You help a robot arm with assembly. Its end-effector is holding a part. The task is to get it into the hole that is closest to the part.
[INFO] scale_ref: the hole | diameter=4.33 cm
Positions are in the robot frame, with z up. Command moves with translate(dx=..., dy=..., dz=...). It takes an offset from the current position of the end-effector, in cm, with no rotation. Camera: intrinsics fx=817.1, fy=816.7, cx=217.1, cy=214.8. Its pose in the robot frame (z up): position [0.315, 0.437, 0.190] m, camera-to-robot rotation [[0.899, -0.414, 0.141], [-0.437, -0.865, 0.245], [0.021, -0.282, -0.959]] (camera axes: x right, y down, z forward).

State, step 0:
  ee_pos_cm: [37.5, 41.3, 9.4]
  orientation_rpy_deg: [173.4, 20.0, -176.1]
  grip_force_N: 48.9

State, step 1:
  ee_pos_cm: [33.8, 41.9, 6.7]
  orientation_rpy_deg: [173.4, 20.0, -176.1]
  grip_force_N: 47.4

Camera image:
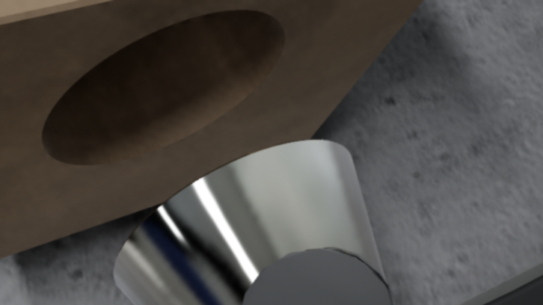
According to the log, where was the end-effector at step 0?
[37.5, 41.3, 9.4]
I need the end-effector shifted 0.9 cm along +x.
translate(dx=0.9, dy=0.0, dz=0.0)
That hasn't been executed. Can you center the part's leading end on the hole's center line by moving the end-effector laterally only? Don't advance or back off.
translate(dx=0.0, dy=0.0, dz=0.0)
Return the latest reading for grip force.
47.4 N
